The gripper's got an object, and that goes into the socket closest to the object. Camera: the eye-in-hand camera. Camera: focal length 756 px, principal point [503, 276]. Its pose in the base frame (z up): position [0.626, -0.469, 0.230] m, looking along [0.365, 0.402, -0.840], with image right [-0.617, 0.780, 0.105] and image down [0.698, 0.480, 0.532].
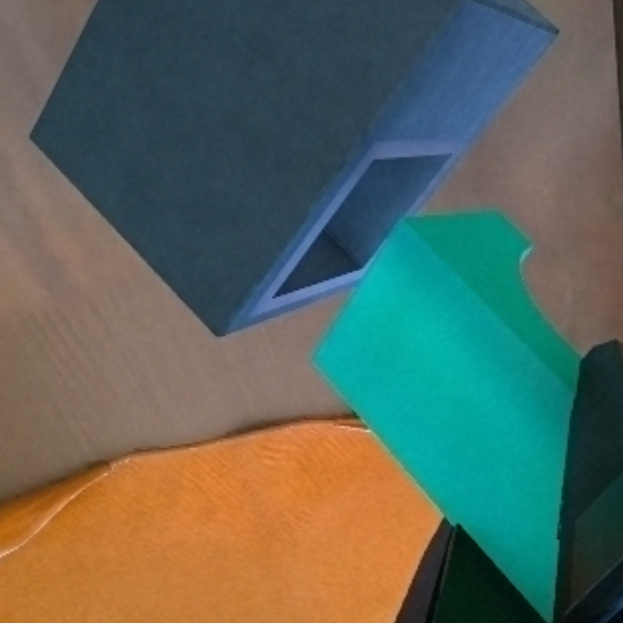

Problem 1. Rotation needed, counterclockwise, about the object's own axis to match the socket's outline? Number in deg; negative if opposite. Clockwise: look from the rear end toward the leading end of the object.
-4

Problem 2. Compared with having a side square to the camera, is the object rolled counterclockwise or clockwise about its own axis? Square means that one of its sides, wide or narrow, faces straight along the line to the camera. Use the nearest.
counterclockwise

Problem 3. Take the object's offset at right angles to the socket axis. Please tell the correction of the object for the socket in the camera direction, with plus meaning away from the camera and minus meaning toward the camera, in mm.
+24.8 mm

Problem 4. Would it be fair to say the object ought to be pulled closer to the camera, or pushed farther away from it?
pushed

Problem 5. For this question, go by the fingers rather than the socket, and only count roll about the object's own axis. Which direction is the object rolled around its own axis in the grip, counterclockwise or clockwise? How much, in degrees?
counterclockwise, 2°

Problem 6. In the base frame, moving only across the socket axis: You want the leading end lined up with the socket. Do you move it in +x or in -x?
+x

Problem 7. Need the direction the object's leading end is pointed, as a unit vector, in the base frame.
[0.06, -0.73, -0.68]

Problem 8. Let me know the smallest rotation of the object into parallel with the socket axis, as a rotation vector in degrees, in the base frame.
[-10, 2, -3]

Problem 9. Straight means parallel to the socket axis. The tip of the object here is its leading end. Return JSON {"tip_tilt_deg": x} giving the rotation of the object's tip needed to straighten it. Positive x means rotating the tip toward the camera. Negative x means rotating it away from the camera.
{"tip_tilt_deg": 10}

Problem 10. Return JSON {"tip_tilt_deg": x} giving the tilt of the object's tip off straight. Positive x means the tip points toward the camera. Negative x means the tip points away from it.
{"tip_tilt_deg": -10}
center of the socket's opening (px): [367, 221]
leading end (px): [407, 279]
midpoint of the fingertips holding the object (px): [582, 460]
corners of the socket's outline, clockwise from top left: [373, 159], [452, 153], [362, 268], [271, 299]
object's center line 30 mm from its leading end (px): [527, 406]
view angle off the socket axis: 73°
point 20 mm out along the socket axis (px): [435, 289]
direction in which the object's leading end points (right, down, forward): [-0.68, -0.67, 0.30]

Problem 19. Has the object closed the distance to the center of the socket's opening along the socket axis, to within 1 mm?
no
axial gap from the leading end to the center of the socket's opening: 20.0 mm
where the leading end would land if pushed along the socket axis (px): [327, 200]
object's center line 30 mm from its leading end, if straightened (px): [532, 405]
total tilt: 10°
